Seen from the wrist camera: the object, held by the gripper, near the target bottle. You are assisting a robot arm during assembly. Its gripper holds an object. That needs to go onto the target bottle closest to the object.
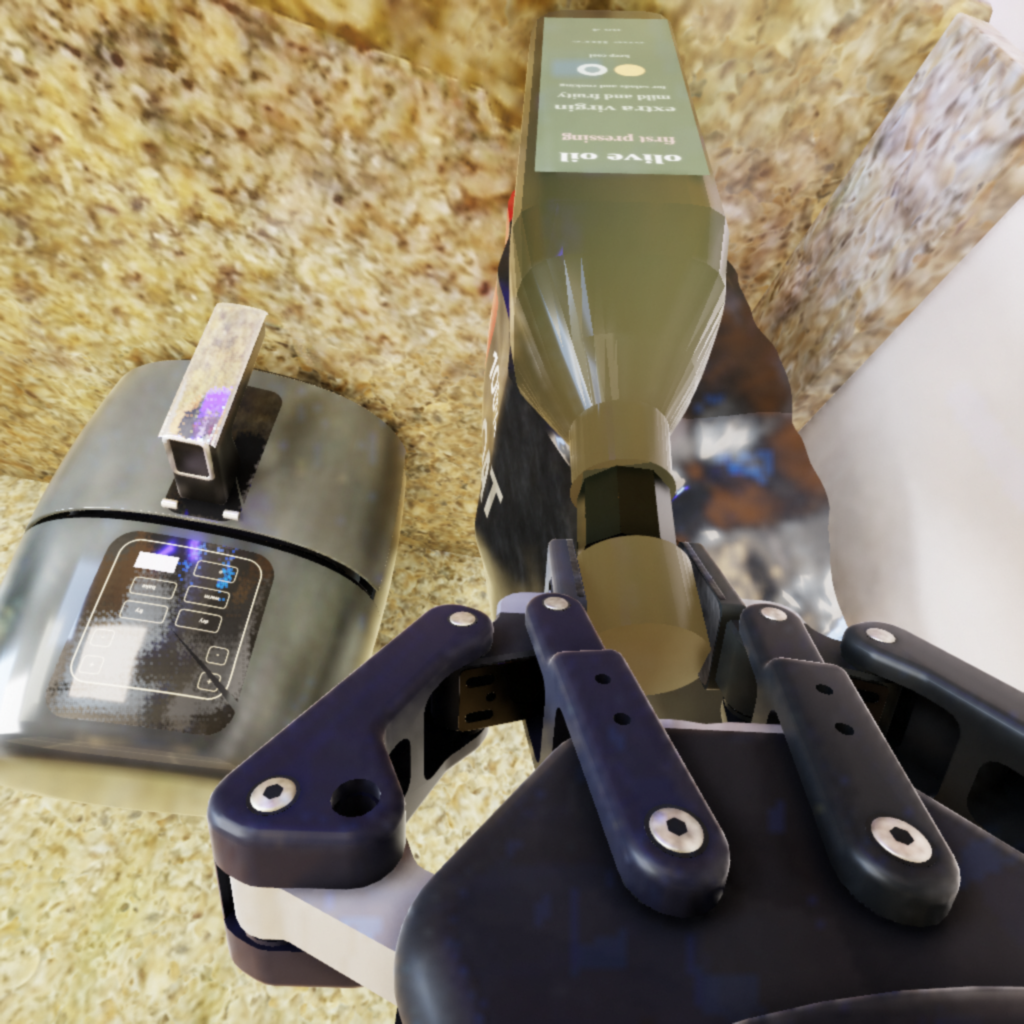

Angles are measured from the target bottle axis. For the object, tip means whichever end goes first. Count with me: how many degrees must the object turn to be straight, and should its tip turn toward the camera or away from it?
8.6 degrees, toward the camera.

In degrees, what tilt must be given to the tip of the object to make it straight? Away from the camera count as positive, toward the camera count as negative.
-8.6°

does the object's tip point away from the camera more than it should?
yes

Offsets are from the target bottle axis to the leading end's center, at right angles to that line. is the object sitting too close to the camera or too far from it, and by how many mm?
too close to the camera, 3 mm

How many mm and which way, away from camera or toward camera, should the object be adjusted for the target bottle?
3 mm away from the camera.

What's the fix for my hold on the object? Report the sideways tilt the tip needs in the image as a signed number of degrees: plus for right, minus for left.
3.2°

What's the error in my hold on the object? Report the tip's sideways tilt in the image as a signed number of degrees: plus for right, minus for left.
-3.2°
